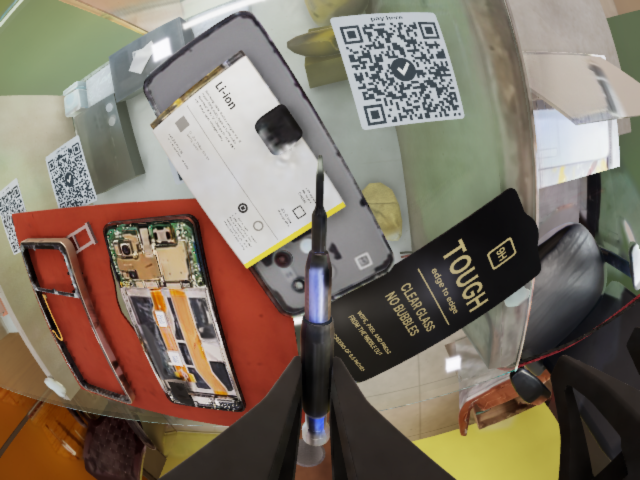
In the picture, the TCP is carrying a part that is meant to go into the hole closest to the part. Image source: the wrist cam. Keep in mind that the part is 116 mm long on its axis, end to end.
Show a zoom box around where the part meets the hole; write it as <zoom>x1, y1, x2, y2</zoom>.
<zoom>250, 350, 380, 480</zoom>
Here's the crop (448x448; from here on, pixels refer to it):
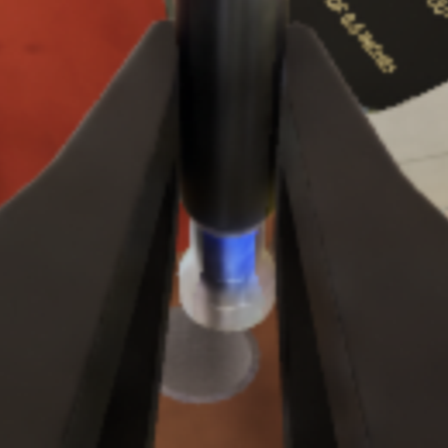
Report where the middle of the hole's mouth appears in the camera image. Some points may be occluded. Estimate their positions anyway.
[197, 352]
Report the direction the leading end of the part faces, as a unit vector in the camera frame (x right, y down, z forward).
[-0.01, 0.95, 0.32]
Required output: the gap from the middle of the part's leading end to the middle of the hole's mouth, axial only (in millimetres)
27 mm
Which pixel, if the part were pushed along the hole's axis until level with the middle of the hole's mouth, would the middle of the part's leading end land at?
[216, 384]
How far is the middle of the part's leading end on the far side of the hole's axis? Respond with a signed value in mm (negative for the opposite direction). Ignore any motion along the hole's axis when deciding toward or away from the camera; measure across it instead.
-5
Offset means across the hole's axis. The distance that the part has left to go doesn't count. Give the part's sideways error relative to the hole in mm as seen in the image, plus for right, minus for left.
+3 mm
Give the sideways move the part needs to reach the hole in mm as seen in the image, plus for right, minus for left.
-3 mm
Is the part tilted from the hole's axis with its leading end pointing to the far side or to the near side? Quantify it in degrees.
near side, 1 degree
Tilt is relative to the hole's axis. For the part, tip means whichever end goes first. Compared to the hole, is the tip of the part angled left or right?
Right.
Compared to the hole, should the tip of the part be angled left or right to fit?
Left.
